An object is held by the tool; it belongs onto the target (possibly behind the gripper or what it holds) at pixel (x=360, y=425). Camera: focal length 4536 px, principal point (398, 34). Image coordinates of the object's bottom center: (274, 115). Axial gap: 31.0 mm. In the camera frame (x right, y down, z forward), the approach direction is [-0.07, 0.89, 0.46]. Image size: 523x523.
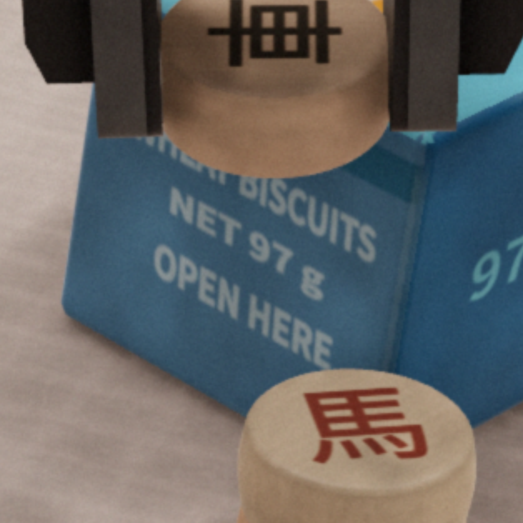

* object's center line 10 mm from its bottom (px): (274, 35)
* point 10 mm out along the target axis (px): (366, 344)
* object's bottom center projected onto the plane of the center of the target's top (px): (258, 367)
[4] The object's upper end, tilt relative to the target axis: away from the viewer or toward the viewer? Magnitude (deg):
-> toward, 6°
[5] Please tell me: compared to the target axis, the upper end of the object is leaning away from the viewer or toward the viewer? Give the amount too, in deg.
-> toward, 6°
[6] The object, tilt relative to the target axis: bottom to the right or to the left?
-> right
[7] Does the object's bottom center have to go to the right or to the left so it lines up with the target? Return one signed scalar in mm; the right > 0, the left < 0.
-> +11.3
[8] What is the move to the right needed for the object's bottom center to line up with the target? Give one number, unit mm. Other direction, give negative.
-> +11.3
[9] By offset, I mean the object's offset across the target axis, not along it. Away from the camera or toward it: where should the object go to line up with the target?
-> Toward it
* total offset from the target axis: 15.2 mm
